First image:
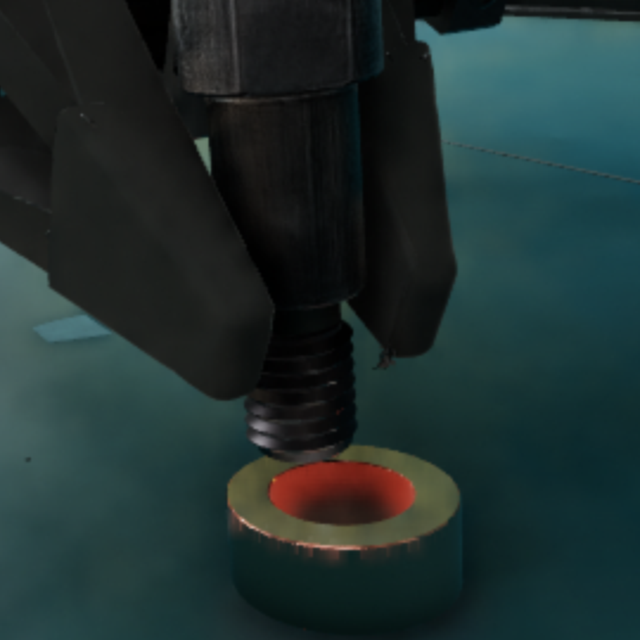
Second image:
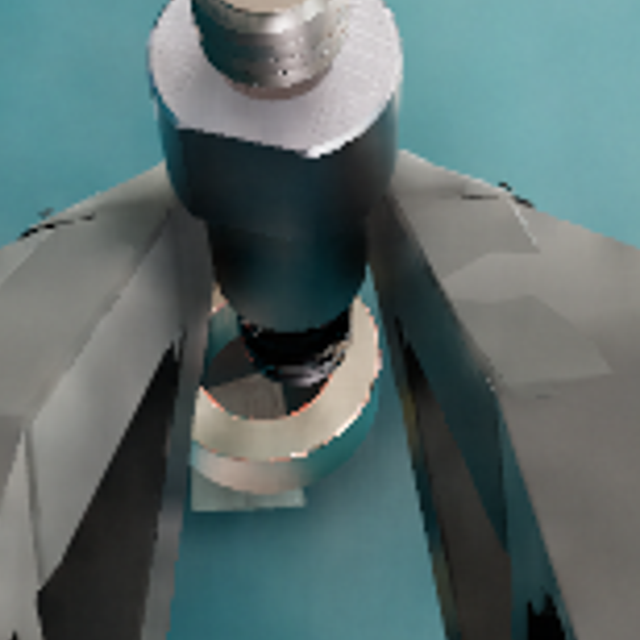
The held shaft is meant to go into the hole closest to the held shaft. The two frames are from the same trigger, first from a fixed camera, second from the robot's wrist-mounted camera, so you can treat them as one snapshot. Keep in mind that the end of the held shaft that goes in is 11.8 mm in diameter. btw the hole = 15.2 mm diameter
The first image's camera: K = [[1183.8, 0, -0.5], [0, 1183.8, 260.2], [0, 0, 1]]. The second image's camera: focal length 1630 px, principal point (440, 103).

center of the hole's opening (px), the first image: (340, 491)
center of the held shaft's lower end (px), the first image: (299, 443)
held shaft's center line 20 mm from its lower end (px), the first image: (288, 269)
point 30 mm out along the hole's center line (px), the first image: (329, 228)
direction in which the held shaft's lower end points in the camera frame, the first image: [0.12, 0.96, 0.26]
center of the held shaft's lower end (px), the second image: (298, 341)
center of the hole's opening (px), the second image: (265, 353)
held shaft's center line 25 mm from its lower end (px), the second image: (289, 231)
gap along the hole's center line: 6.0 mm
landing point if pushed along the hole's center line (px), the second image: (300, 363)
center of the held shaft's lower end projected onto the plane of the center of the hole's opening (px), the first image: (301, 492)

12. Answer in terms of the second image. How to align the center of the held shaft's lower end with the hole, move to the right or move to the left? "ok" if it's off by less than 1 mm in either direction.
left

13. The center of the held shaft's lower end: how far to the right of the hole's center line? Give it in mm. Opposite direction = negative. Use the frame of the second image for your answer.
3.7

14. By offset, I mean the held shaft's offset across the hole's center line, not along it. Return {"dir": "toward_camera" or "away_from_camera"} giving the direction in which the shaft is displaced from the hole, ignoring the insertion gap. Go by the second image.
{"dir": "toward_camera"}

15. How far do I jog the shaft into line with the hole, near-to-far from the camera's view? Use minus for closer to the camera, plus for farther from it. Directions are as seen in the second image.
+1.8 mm

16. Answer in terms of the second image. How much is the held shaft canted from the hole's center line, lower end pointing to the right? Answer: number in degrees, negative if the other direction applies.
-1
